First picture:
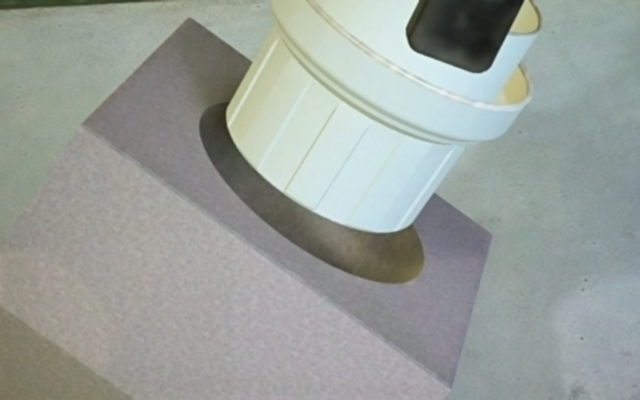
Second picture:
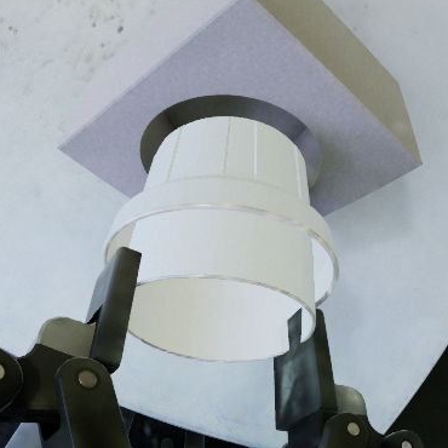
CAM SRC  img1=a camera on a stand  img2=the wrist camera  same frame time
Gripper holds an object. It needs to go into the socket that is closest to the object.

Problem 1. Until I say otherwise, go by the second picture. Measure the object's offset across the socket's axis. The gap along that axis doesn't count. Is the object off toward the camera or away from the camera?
toward the camera
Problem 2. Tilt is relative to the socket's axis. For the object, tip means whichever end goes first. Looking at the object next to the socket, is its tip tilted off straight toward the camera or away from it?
Its tip is tilted off away from the camera.
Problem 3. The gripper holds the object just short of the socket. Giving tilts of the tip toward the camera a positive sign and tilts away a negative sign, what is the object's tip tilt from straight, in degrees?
-4°
